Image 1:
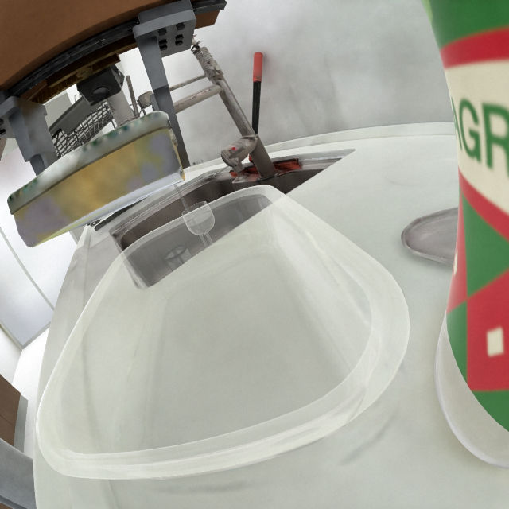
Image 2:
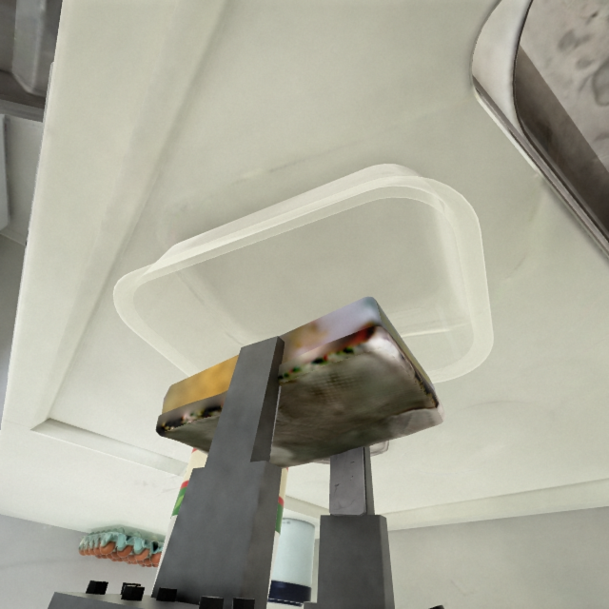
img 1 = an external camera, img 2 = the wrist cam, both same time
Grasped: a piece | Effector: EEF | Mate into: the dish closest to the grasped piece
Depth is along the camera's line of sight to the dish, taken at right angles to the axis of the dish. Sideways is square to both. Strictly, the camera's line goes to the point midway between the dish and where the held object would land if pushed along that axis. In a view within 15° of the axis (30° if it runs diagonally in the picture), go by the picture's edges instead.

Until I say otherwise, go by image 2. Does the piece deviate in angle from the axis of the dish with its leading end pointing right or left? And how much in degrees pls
9.2° left
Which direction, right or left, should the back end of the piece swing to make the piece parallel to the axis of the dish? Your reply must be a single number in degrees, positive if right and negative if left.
-9.2
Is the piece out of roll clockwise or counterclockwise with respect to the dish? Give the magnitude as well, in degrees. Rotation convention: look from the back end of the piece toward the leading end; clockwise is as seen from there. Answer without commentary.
5.8° counterclockwise
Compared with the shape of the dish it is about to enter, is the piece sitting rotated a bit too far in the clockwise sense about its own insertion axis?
No
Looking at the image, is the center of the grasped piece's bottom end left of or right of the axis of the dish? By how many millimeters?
4 mm right
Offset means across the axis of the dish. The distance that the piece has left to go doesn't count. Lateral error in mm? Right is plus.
4 mm
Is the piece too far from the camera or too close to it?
Too close to the camera, by 16 mm.
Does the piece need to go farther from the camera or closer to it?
Farther from the camera, by 16 mm.
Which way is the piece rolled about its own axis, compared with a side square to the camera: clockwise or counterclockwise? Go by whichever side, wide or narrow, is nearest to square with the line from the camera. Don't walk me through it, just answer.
counterclockwise
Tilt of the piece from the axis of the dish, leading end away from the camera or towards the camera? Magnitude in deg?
0.9° away
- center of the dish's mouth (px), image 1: (177, 264)
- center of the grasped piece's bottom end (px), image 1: (126, 202)
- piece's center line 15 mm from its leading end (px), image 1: (115, 174)
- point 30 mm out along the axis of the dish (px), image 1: (145, 209)
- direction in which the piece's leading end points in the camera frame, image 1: [0.32, 0.89, 0.33]
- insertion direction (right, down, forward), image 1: [0.36, 0.81, 0.46]
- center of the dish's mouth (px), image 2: (299, 335)
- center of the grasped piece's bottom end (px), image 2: (302, 380)
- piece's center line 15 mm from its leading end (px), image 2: (304, 414)
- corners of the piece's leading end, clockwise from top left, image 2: (166, 382), (373, 290), (430, 378), (260, 433)
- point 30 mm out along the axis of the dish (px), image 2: (291, 385)
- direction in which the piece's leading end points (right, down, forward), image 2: [-0.05, -0.71, 0.70]
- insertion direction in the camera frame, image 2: [0.11, -0.71, 0.69]
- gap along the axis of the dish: 36 mm
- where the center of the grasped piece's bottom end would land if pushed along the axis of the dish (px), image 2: (310, 316)
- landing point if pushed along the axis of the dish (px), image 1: (161, 262)
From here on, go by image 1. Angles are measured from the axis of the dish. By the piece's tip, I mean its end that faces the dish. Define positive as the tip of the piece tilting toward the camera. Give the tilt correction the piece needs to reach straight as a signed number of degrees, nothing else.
-6.6
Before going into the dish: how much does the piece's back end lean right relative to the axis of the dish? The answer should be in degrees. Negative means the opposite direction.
6.4
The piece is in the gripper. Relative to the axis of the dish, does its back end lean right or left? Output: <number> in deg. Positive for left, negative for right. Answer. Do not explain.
-6.4
